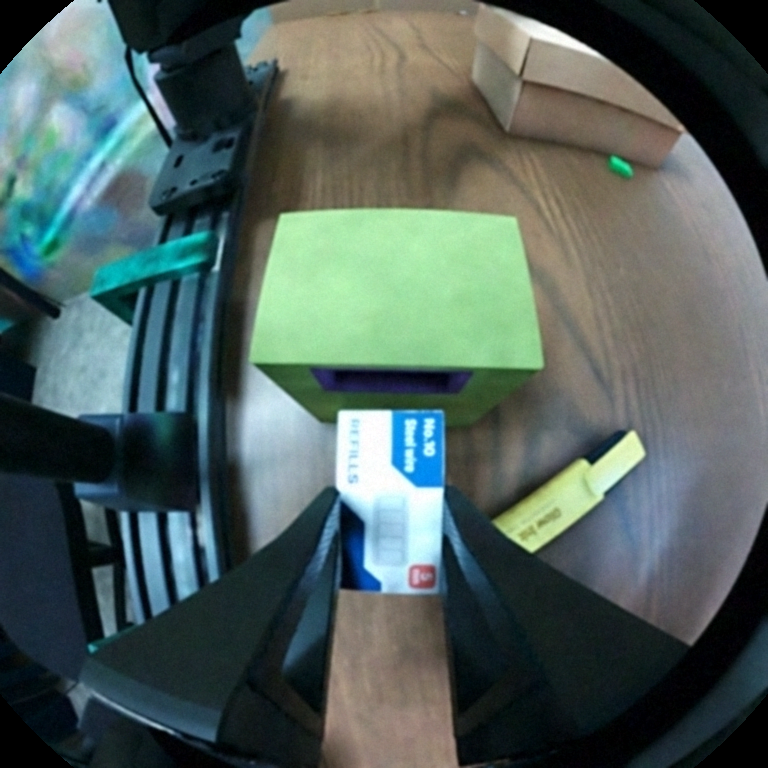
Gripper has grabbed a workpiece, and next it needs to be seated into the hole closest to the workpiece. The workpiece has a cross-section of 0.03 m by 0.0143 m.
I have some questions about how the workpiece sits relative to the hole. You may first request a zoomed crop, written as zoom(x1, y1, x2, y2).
zoom(210, 340, 530, 660)
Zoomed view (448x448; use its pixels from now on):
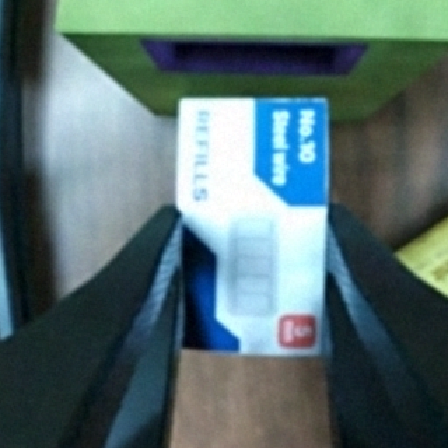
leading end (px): (255, 103)
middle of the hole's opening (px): (254, 59)
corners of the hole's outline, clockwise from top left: (155, 41), (352, 45), (335, 73), (173, 70)
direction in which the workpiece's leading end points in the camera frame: [0.02, -0.97, 0.23]
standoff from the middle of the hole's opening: 6.2 mm
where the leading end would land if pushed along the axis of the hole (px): (256, 76)
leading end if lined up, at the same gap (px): (253, 90)
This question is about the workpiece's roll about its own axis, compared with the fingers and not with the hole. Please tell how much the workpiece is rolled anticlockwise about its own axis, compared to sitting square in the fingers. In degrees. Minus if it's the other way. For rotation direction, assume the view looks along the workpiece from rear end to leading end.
7
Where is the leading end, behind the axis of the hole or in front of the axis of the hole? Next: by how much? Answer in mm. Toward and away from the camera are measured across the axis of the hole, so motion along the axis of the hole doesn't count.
12.8 mm behind
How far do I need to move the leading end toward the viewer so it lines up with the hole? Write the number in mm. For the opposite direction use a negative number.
12.8
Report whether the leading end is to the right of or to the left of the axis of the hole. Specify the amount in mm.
0.5 mm right
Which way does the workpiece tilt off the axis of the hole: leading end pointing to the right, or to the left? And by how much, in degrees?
1° left
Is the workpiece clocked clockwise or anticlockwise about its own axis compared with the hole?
anticlockwise
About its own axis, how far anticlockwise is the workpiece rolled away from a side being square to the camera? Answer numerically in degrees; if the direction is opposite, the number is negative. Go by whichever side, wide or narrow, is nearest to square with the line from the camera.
5
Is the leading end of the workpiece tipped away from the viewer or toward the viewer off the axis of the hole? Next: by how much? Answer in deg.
3° toward
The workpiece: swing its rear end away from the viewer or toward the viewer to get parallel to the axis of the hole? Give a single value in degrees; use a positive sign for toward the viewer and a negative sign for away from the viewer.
3
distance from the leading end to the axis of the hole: 12.8 mm
